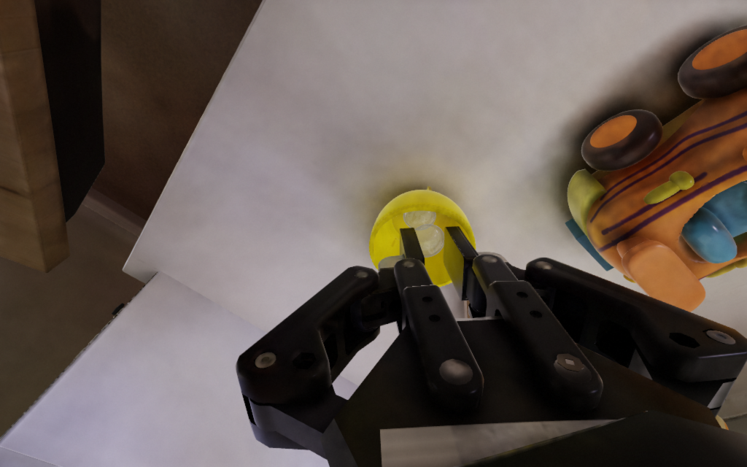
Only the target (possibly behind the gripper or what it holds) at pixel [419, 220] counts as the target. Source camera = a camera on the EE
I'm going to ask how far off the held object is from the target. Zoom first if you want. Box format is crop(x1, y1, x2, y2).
crop(370, 170, 470, 270)
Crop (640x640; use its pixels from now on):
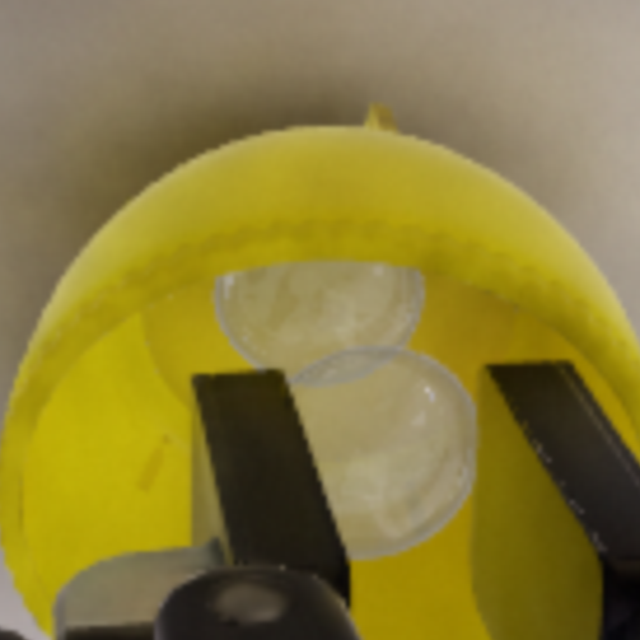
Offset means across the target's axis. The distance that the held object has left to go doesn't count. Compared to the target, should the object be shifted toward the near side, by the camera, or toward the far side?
Toward the far side, 4.4 mm.
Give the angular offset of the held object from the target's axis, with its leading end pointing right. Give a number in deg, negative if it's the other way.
-9
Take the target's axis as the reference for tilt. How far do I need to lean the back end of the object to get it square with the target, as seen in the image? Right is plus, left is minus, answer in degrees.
-9°
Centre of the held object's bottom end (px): (361, 436)
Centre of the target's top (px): (318, 324)
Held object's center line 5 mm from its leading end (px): (371, 471)
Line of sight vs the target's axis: 34 deg
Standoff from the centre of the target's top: 23.7 mm
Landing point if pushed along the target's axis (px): (356, 283)
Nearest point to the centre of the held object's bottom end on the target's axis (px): (318, 478)
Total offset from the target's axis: 5.7 mm
